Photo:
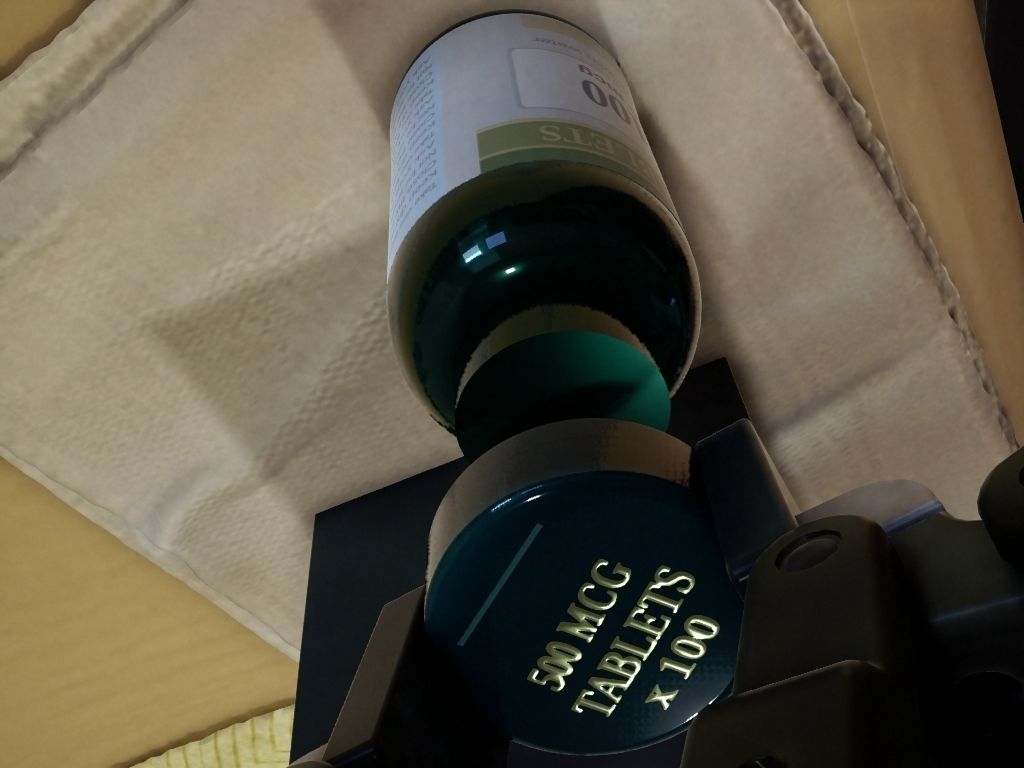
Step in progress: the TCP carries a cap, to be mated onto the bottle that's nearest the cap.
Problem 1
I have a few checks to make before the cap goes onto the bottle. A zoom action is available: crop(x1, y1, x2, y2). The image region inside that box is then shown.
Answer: crop(360, 278, 850, 768)
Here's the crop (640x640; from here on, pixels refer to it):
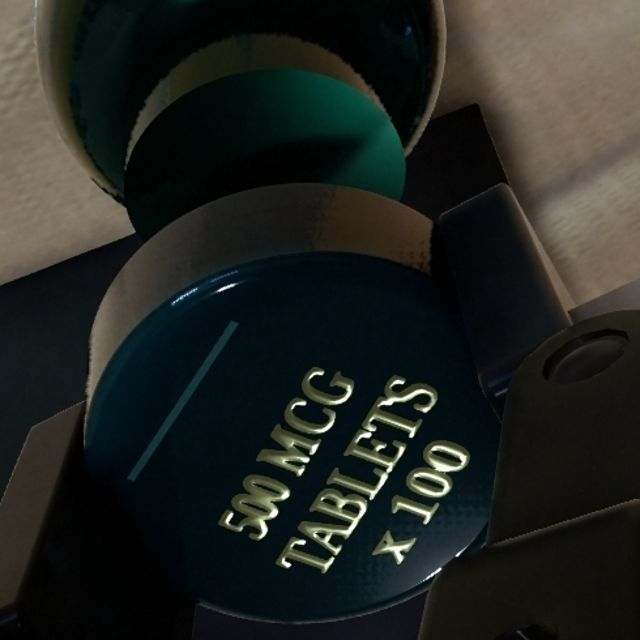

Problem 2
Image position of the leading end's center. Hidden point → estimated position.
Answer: [294, 366]

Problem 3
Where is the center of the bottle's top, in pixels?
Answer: [265, 185]

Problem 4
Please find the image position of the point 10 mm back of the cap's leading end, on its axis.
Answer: [305, 429]

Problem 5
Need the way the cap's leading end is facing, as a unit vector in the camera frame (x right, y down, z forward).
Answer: [-0.03, -0.41, 0.91]

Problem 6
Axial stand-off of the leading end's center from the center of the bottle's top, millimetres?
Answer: 23.0 mm

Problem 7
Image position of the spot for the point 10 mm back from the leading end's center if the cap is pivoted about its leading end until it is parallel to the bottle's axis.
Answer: [308, 447]

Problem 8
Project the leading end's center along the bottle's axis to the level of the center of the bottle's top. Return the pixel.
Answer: [268, 210]

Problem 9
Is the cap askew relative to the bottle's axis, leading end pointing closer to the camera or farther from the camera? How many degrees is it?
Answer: farther, 13°

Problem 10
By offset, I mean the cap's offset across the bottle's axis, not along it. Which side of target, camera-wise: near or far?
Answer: Far.

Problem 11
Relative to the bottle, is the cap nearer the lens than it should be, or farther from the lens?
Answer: Farther

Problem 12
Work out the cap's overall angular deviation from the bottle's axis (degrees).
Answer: 13°
